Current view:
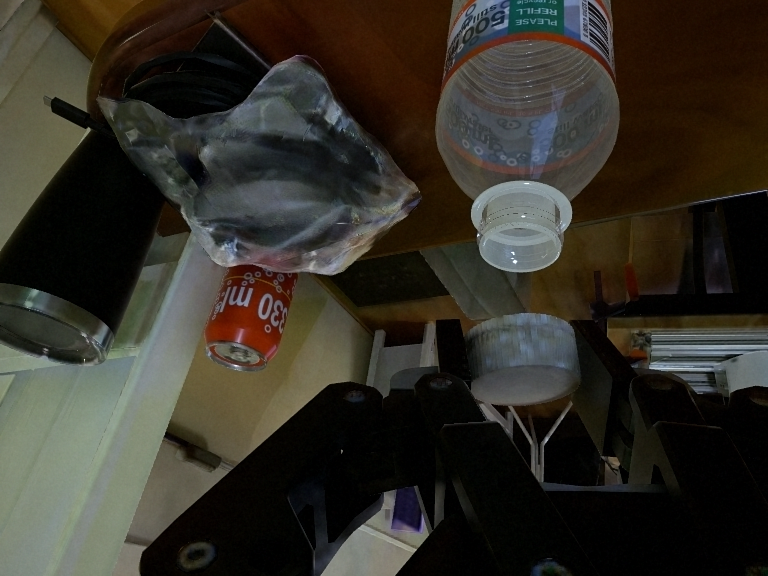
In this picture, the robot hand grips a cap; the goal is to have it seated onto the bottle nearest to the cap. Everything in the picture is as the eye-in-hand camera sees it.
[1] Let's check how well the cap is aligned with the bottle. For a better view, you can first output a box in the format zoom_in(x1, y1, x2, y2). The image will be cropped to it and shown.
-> zoom_in(350, 100, 650, 400)
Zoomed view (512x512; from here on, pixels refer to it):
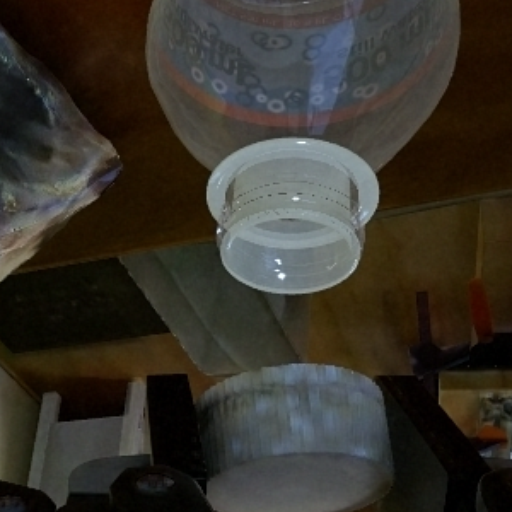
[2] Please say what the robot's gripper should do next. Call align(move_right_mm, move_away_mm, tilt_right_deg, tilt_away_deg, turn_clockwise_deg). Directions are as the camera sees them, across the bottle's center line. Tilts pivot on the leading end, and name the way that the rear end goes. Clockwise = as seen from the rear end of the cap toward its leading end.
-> align(-0.3, 4.0, -9, -1, 0)
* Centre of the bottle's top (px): (289, 256)
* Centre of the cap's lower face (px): (285, 406)
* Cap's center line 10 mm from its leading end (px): (293, 463)
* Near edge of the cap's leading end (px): (287, 361)
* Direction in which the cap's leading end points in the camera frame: [0.00, -0.85, 0.52]
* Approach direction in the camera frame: [0.15, -0.84, 0.51]
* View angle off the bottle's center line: 54°
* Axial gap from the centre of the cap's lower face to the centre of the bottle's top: 33.0 mm
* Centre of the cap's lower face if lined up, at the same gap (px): (283, 417)
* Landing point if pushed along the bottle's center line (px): (291, 243)
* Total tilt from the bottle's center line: 9°
